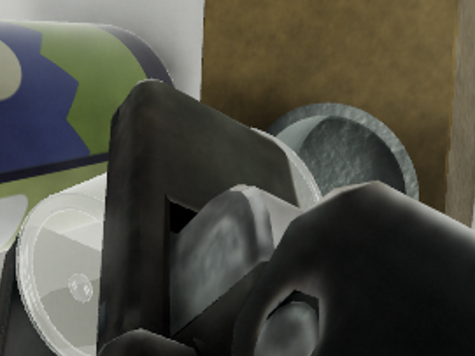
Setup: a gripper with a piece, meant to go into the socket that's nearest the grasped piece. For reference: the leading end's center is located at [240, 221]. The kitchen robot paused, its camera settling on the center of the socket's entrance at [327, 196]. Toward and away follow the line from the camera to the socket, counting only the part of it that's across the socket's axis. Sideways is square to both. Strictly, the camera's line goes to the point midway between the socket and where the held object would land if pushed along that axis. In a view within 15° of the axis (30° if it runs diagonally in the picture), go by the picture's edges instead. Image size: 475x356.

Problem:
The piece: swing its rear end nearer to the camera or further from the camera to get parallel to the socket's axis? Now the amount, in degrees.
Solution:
nearer, 6 degrees

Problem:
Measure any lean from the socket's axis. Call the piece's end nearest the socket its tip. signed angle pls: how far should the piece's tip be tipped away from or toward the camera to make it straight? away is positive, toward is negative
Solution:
+6°

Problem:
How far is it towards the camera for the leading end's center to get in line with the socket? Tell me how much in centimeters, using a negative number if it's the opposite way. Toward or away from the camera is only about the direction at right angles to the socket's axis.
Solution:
+0.2

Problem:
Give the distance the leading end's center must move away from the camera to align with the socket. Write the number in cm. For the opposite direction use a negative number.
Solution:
-0.2

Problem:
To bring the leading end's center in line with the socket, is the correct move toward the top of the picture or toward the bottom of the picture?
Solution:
down

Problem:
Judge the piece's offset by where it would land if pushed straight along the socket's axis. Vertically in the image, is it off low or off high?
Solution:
High
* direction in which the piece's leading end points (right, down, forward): [0.53, -0.07, 0.85]
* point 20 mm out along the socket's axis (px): [284, 218]
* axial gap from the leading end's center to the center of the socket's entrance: 3.0 cm
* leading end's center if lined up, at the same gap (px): [256, 232]
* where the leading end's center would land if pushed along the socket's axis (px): [314, 187]
